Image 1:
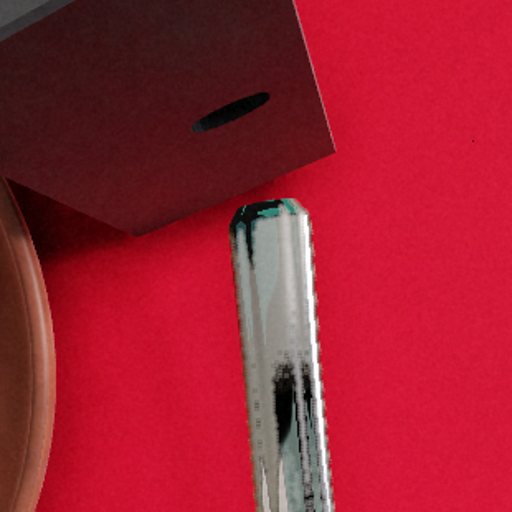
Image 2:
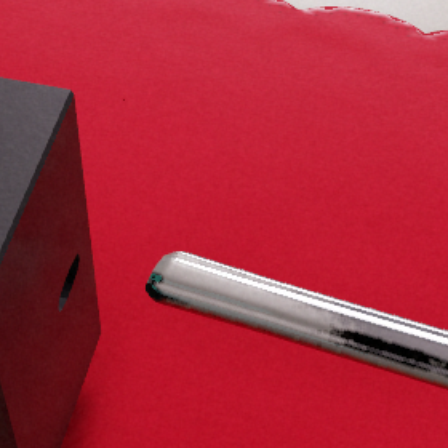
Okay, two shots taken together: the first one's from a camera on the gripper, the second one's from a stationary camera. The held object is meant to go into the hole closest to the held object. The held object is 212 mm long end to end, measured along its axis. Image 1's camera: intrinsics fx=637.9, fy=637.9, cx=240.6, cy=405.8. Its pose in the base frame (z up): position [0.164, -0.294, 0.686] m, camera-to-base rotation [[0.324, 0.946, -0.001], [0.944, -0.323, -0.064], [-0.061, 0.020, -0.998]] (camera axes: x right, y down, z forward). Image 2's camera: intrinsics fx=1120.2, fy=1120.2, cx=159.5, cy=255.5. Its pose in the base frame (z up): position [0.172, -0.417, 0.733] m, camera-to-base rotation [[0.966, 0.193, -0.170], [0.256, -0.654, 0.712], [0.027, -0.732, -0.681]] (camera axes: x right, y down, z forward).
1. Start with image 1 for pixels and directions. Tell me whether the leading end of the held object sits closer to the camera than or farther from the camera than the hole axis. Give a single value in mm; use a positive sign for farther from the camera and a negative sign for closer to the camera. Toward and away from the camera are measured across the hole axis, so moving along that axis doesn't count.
-6.1
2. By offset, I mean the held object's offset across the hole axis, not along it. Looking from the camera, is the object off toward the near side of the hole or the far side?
Near side
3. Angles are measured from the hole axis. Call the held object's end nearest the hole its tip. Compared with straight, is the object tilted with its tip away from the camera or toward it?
It's tilted with its tip away from the camera.
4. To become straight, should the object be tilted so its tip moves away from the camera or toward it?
It should be tilted so its tip moves toward the camera.
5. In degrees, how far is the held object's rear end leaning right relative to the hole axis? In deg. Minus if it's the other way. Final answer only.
-14
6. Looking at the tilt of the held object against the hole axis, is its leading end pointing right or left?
Right
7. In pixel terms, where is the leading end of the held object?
[267, 205]
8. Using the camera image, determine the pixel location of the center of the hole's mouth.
[230, 113]
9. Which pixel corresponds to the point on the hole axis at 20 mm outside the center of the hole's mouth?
[277, 252]
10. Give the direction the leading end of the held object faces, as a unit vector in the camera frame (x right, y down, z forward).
[-0.07, -0.99, 0.10]
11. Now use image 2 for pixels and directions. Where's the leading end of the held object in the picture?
[156, 272]
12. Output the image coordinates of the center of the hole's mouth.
[69, 282]
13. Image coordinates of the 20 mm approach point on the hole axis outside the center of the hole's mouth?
[182, 305]
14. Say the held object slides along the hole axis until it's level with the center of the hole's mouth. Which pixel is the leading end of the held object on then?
[68, 254]
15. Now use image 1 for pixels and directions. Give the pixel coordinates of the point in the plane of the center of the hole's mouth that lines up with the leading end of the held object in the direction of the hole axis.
[228, 90]
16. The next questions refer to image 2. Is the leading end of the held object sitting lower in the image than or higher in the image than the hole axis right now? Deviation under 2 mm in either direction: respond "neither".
Higher
